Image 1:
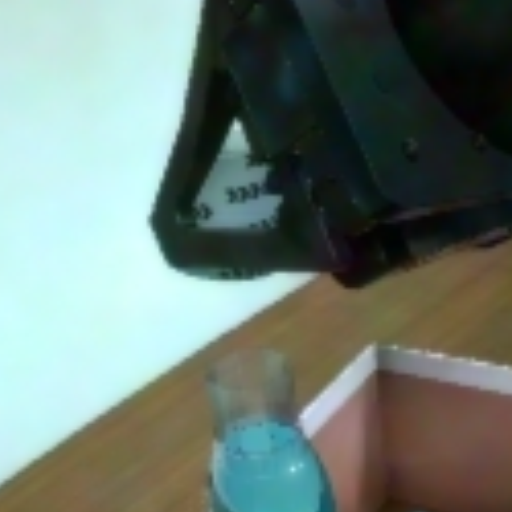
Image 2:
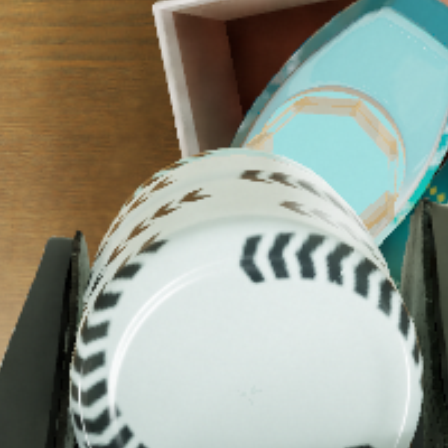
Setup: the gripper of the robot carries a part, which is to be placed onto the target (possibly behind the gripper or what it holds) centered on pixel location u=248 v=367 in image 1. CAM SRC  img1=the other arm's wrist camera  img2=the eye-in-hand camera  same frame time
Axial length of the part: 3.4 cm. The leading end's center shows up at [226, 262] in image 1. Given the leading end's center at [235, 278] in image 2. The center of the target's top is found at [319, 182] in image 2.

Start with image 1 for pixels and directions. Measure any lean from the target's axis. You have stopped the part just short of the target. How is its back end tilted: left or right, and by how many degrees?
Right, 11°

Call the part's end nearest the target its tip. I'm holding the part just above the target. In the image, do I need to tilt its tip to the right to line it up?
Yes

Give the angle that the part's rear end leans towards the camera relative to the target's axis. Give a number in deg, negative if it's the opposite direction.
-5

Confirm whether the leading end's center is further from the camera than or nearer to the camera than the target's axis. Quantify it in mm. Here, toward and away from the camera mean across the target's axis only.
9.4 mm nearer

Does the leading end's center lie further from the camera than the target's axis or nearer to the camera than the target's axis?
Nearer
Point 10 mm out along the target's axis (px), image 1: [243, 338]
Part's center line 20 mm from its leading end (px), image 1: [229, 191]
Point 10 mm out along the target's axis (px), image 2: [313, 191]
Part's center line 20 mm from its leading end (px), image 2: [242, 338]
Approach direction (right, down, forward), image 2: [0.11, -0.07, 0.99]
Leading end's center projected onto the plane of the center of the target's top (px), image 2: [275, 220]
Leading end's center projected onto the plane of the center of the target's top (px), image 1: [246, 384]

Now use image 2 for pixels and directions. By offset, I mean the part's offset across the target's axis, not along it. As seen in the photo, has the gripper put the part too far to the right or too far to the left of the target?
It has put it too far to the left.

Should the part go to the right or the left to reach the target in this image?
The right
